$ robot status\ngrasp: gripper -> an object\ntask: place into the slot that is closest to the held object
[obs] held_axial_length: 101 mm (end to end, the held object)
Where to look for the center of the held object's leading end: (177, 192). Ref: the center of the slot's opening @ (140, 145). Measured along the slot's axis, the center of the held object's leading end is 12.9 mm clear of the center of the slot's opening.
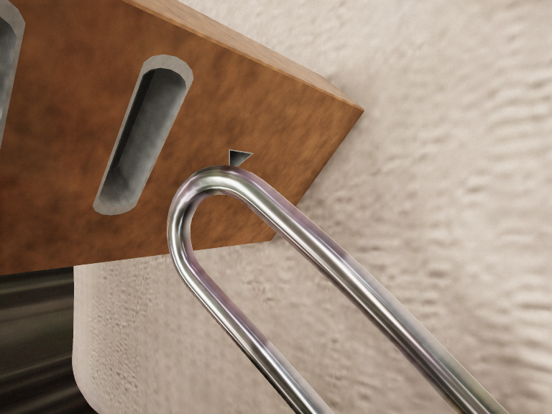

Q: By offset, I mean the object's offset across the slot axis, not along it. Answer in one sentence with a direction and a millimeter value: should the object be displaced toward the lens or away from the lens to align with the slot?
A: It should be displaced 4.0 mm toward the lens.
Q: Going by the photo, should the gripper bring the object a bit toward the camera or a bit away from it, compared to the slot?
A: A bit toward the camera, 4.0 mm.
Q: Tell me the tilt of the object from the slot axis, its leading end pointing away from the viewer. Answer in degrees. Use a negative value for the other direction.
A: -12
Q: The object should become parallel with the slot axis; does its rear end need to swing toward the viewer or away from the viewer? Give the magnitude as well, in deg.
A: toward, 12°
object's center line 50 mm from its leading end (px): (359, 388)
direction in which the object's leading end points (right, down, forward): [-0.69, -0.67, 0.26]
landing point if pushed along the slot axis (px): (153, 155)
